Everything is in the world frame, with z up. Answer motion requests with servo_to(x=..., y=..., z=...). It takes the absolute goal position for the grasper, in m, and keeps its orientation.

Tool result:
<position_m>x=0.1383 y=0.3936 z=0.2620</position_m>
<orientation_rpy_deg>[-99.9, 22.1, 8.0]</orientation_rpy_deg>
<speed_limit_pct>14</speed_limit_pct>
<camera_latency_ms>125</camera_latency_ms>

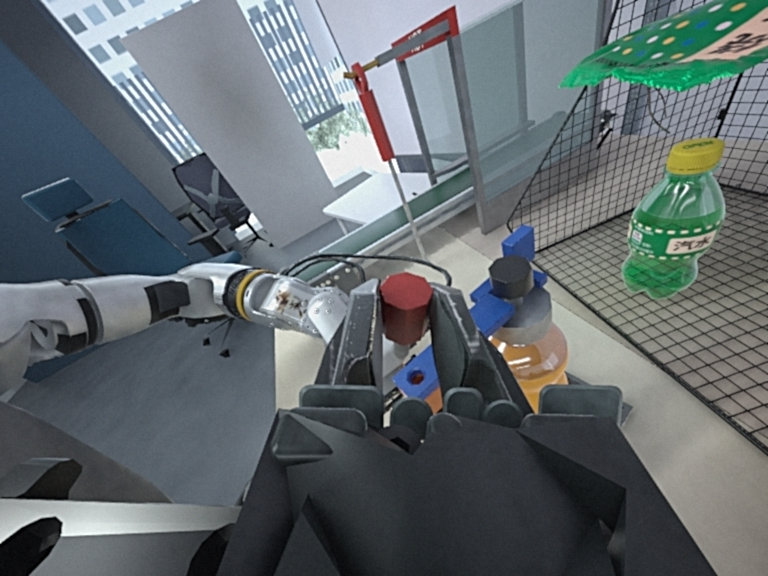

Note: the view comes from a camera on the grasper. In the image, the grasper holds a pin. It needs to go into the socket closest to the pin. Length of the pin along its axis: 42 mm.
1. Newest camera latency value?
125 ms

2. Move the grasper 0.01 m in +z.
servo_to(x=0.1383, y=0.3936, z=0.2720)

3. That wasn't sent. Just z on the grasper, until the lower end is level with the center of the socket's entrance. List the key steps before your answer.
Now at x=0.1383 y=0.3936 z=0.2620
Move by x=0.0000 y=0.0000 z=-0.0244
x: 0.1383 + 0.0000 = 0.1383
y: 0.3936 + 0.0000 = 0.3936
z: 0.2620 - 0.0244 = 0.2376
=> servo_to(x=0.1383, y=0.3936, z=0.2376)
